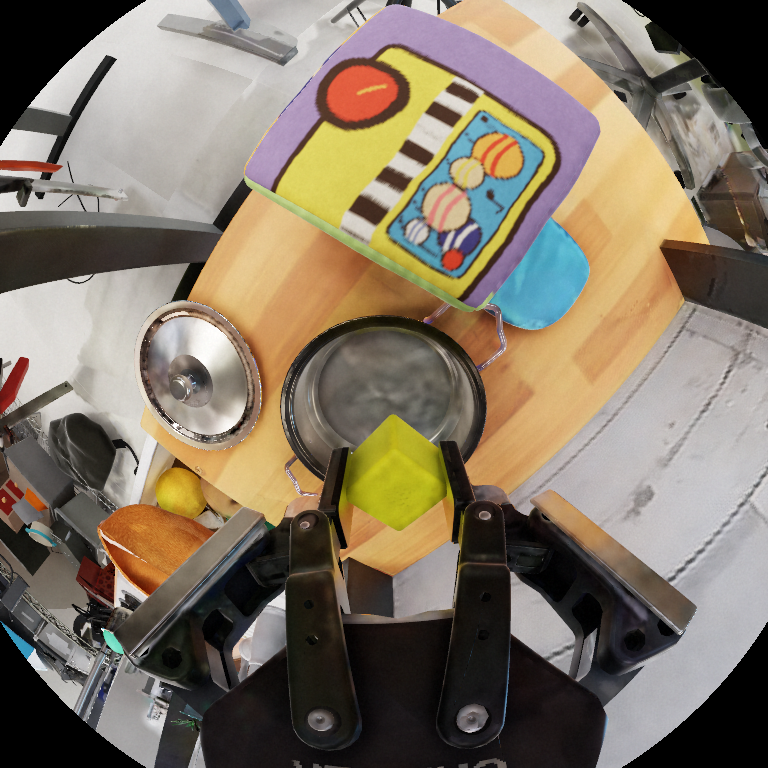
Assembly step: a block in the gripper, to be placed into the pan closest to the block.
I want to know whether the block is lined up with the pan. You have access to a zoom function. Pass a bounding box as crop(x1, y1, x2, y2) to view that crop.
crop(240, 190, 630, 580)
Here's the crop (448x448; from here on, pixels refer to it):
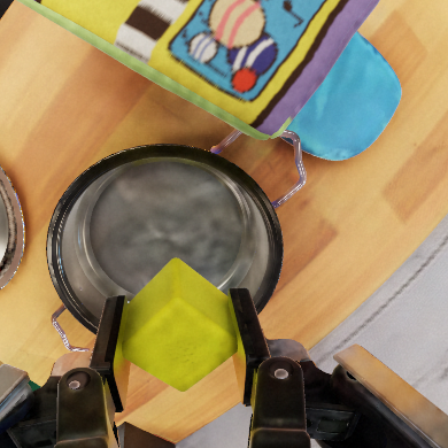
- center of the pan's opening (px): (164, 266)
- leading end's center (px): (178, 301)
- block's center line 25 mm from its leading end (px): (180, 344)
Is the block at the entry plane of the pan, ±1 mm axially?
no
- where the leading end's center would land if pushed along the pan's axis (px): (177, 278)
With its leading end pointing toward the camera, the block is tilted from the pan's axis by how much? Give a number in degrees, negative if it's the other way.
-1
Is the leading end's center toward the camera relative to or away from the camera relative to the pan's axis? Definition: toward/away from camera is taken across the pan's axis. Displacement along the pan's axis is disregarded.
away
